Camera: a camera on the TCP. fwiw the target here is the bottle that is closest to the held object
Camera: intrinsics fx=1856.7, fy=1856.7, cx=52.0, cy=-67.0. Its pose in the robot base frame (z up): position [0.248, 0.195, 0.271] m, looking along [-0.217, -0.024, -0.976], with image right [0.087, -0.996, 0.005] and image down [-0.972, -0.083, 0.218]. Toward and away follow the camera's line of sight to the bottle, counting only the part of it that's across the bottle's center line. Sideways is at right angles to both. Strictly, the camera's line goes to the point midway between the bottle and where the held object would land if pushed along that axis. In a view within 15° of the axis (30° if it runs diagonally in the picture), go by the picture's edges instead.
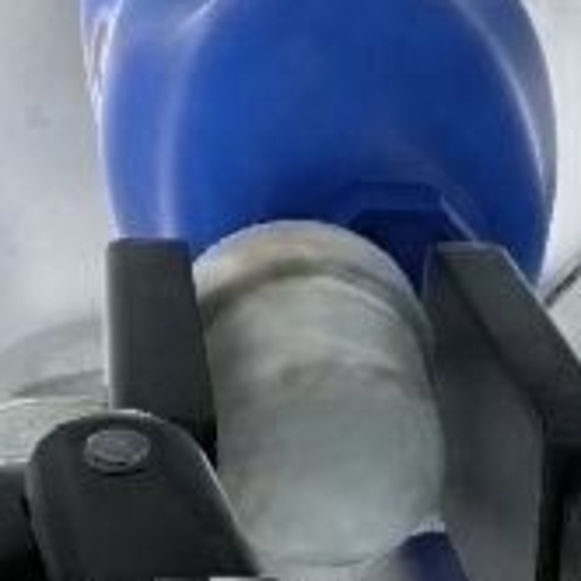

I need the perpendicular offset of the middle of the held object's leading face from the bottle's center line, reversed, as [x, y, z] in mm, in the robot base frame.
[3.7, -10.1, 0.0]
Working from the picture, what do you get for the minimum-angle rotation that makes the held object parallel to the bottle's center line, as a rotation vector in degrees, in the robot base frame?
[0, 0, 0]
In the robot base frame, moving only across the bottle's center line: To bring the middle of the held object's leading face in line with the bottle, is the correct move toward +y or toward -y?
-y
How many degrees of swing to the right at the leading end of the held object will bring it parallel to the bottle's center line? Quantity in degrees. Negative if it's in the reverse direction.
0
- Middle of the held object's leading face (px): (290, 341)
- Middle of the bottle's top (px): (397, 303)
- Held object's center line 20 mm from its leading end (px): (323, 445)
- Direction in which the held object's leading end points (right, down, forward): [-0.01, -0.22, 0.98]
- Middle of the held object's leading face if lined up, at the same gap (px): (401, 313)
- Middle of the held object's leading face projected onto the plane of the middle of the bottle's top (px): (287, 331)
